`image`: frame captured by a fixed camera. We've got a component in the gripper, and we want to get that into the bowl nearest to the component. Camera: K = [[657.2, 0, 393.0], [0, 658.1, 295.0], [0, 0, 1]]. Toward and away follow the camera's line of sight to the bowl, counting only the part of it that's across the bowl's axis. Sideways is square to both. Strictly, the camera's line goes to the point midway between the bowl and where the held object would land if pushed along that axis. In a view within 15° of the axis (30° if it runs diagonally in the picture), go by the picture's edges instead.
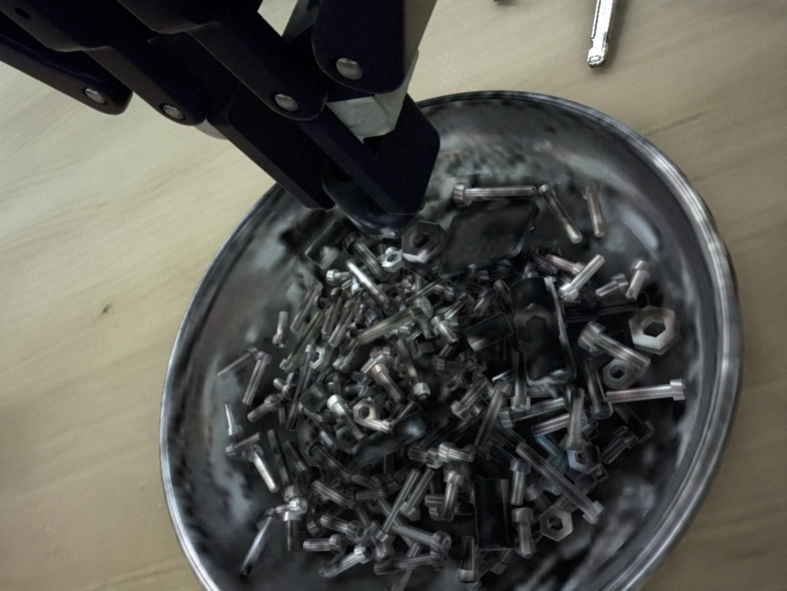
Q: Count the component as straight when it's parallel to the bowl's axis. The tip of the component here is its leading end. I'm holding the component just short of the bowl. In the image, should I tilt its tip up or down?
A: Up
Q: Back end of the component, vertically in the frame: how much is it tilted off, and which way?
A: 3°, up
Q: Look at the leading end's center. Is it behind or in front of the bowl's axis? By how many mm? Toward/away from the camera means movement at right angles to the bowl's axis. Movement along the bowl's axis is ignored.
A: 25.1 mm behind
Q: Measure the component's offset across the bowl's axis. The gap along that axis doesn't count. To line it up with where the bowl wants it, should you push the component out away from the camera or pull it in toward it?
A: Pull in
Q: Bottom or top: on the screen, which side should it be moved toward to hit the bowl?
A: bottom
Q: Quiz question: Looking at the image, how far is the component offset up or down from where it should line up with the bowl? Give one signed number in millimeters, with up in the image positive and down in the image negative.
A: +23.3 mm
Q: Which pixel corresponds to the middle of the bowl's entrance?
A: [390, 336]
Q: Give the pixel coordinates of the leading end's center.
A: [388, 201]
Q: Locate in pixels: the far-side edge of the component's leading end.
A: [367, 183]
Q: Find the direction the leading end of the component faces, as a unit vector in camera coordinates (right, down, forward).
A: [0.44, 0.47, 0.76]
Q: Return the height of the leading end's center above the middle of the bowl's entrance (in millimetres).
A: 5.9
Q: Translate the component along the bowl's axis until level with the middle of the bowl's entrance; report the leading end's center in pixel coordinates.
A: [399, 213]
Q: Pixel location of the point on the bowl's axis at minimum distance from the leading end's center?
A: [378, 327]
